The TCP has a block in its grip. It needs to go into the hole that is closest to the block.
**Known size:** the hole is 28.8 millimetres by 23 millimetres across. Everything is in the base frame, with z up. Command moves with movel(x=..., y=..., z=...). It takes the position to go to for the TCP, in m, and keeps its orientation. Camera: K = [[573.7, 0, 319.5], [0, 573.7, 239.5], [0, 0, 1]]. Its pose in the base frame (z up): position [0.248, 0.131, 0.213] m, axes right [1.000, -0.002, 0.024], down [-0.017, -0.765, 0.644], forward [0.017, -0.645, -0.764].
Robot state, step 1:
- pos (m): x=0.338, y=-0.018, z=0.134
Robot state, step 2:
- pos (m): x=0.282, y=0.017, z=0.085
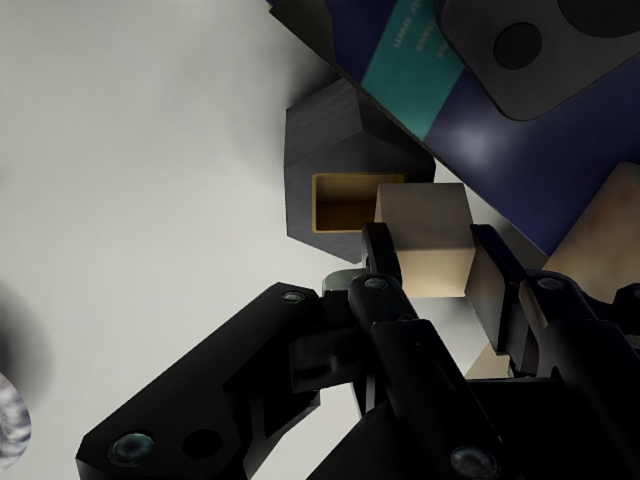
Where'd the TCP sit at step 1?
x=0.338, y=-0.018, z=0.134
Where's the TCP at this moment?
x=0.282, y=0.017, z=0.085
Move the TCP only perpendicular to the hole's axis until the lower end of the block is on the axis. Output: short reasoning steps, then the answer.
Now at x=0.282, y=0.017, z=0.085
Move by x=-0.018, y=-0.003, z=0.000
x: 0.282 - 0.018 = 0.264
y: 0.017 - 0.003 = 0.014
z: 0.085 + 0.000 = 0.085
Answer: movel(x=0.264, y=0.014, z=0.085)
